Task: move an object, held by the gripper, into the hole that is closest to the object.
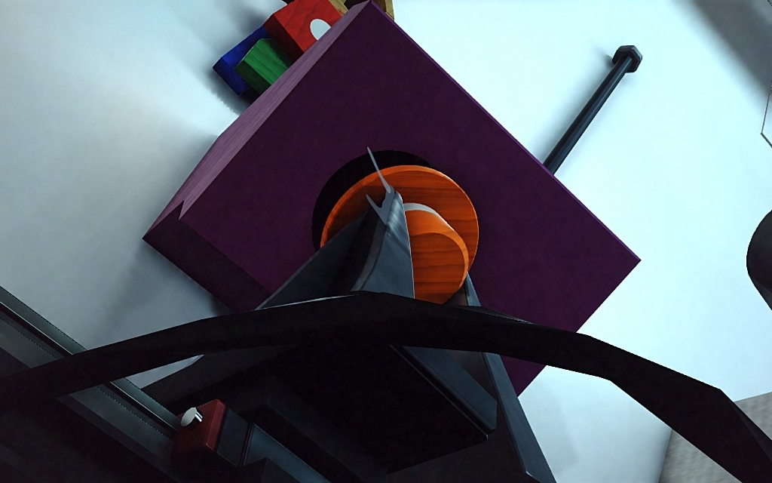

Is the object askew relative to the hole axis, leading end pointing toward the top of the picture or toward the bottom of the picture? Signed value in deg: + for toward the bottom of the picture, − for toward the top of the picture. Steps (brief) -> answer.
Leading end at (398, 242)
10 mm back along its center line: (414, 260)
If it were straight, that would be at (408, 252)
The difference has a component of 9.3 px toward the bottom of the picture
At about 4.63 px/mm, that's 9.3 / 4.63 = 2.0 mm
Its rear end leans asin(2.0 / 10) = 12° that way, so its leading end points toward the top of the picture
=> -12
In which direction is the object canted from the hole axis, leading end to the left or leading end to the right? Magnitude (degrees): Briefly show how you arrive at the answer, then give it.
Leading end at (398, 242)
10 mm back along its center line: (414, 260)
If it were straight, that would be at (408, 252)
The difference has a component of 6.7 px to the right
At about 4.65 px/mm, that's 6.7 / 4.65 = 1.4 mm
Its rear end leans asin(1.4 / 10) = 8° that way, so its leading end points to the left
=> Left, 8°
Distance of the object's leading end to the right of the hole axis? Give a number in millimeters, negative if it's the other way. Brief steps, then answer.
Leading end at (398, 242), hole at (387, 226)
Gap along the axis ≈ 19.1 mm
Pushed straight in, it lands at (383, 225)
Its miss has a component of 3.6 px to the left
Scale that way ≈ 4.06 px/mm
Offset = 3.6 / 4.06 = 0.9 mm
=> -0.9
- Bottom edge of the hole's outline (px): (387, 299)
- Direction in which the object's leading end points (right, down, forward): [-0.31, -0.40, 0.86]
